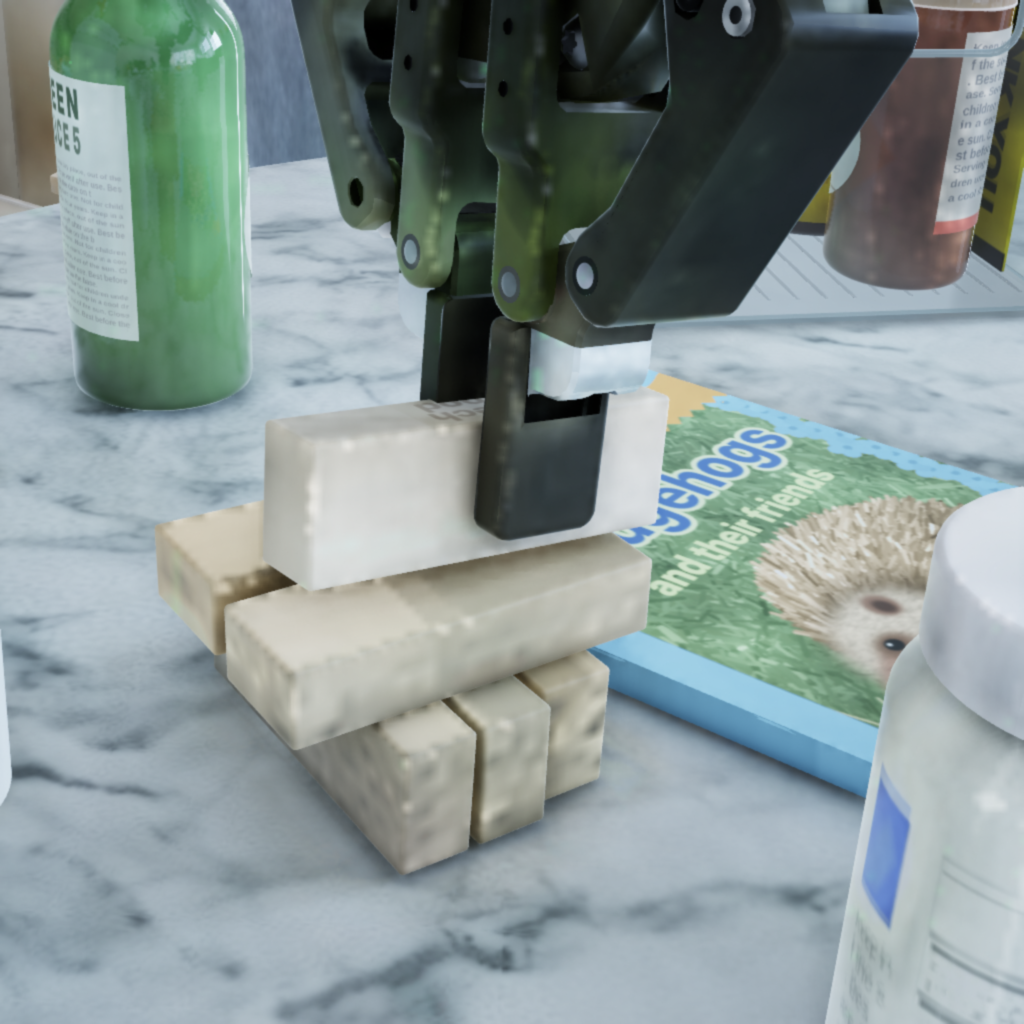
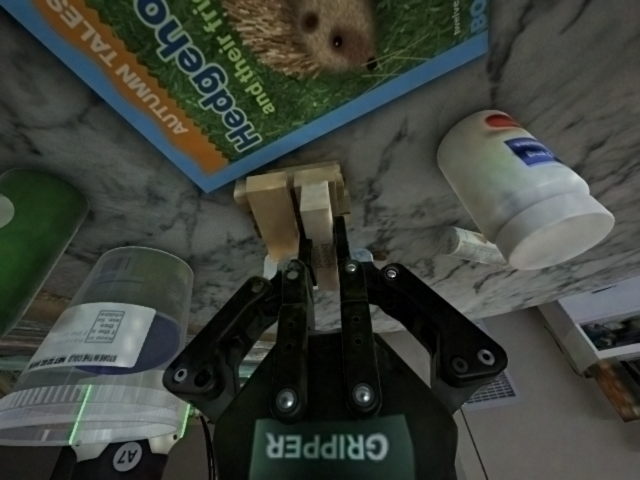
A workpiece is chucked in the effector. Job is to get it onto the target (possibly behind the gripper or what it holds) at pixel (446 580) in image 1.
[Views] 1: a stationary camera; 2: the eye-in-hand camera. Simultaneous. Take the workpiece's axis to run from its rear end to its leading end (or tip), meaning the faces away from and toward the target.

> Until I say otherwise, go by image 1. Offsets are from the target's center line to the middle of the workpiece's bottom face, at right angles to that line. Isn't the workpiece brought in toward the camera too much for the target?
No
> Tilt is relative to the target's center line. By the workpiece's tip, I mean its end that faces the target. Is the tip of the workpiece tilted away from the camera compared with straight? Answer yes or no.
no
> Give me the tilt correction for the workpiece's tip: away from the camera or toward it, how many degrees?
Away from the camera, 8°
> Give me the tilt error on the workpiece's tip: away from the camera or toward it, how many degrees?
Toward the camera, 8°
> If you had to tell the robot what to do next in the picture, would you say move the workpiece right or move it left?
I'd say move it left.
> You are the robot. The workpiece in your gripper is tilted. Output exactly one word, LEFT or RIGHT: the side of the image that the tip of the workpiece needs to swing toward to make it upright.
RIGHT
